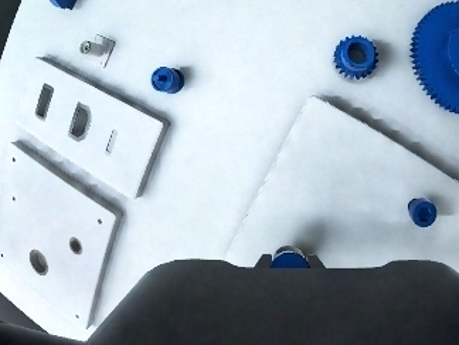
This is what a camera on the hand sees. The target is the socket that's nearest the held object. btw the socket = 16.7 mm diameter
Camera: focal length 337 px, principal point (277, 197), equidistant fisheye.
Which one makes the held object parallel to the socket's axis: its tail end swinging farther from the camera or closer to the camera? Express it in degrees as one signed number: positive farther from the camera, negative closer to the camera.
23

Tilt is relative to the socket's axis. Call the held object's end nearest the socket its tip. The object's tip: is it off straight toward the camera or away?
Away, by 23°.

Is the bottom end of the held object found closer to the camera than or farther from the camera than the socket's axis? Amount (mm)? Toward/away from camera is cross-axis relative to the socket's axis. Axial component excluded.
farther, 0.2 mm

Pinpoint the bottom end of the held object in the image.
(287, 266)

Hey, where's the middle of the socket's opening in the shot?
(288, 260)

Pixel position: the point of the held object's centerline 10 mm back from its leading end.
(288, 267)

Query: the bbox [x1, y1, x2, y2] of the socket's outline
[273, 245, 304, 274]

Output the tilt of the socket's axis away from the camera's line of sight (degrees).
25 degrees

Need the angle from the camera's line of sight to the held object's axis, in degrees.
3 degrees

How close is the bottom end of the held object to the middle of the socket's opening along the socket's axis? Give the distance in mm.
7.2 mm

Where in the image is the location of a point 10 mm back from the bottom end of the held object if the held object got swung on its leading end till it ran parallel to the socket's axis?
(286, 275)

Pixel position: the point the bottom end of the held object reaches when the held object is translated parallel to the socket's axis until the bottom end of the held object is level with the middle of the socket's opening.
(289, 260)
